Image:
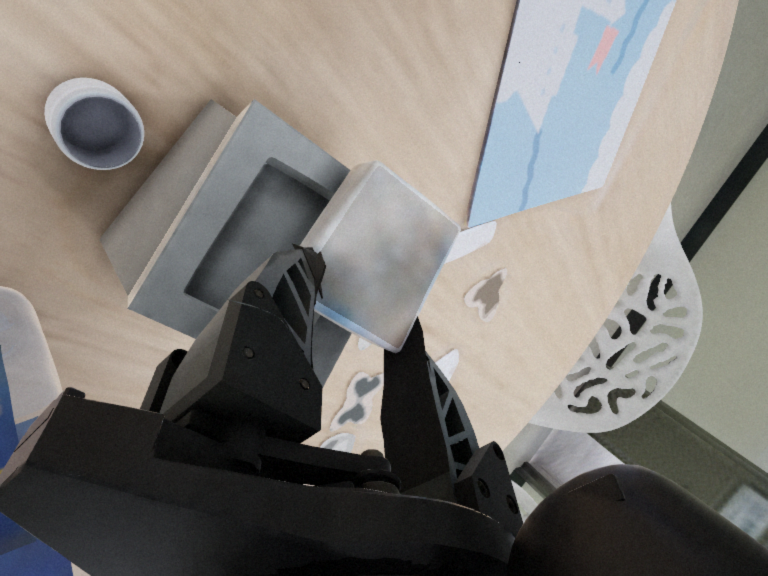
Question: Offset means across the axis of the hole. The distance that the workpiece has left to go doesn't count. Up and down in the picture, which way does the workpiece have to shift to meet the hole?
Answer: Down
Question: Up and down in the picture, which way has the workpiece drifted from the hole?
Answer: Up
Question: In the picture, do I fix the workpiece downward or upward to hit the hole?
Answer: Fix it downward in the picture.
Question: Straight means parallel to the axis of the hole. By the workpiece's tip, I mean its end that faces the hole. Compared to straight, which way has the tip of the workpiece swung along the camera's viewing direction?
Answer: Toward the camera
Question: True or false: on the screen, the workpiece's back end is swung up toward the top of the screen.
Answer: True
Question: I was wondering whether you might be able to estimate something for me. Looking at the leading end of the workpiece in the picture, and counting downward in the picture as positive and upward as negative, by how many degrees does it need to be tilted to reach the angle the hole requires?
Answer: -2°
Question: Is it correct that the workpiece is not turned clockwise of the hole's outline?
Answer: No
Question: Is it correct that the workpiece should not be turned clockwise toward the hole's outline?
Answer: Yes
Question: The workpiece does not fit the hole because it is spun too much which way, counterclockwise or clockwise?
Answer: clockwise
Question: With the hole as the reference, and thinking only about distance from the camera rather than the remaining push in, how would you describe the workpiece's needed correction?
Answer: Closer to the camera
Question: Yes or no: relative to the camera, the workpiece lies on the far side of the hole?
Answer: Yes
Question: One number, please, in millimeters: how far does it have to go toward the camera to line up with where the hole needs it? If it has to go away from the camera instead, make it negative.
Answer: +31 mm
